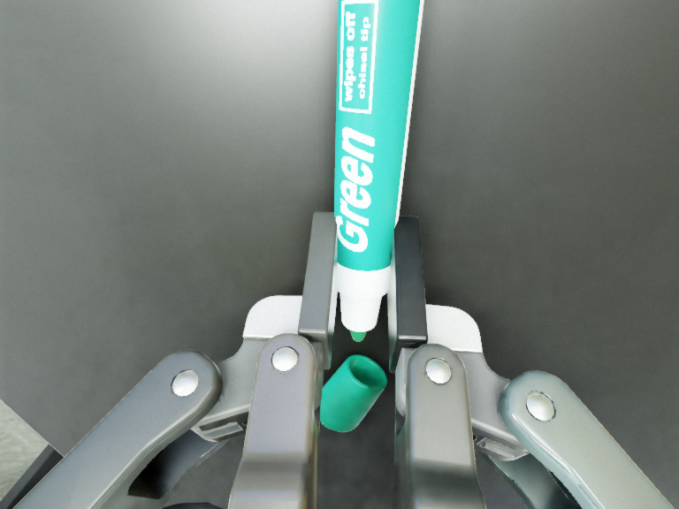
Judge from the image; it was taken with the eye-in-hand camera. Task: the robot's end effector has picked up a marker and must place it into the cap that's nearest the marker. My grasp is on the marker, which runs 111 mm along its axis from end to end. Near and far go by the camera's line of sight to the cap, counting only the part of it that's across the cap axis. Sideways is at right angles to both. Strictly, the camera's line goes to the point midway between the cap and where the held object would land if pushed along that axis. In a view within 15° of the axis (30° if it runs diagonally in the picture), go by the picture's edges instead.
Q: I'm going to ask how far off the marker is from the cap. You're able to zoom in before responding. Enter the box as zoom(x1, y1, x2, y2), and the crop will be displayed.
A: zoom(290, 220, 530, 460)
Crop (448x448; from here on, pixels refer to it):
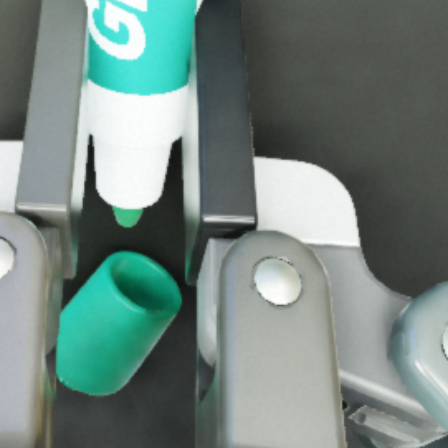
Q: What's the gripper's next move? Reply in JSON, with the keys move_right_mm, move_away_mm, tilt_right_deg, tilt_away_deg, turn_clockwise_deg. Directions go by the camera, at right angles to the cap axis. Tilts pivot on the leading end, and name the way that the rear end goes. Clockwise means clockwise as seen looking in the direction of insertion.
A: {"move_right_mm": 8.3, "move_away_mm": 5.6, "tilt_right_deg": 21, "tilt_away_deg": 11, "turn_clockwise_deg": 0}
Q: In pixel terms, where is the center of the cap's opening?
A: [143, 282]
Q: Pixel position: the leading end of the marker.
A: [126, 222]
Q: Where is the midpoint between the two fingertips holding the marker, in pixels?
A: [138, 27]
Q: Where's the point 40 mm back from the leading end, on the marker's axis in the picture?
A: [140, 11]
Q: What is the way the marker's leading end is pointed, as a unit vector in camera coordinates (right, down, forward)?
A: [-0.03, 0.89, 0.46]
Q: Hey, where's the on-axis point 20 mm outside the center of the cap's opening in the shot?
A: [195, 205]
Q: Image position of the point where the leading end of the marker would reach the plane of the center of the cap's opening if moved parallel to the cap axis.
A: [95, 272]
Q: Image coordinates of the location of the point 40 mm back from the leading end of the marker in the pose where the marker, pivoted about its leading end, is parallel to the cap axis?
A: [244, 34]
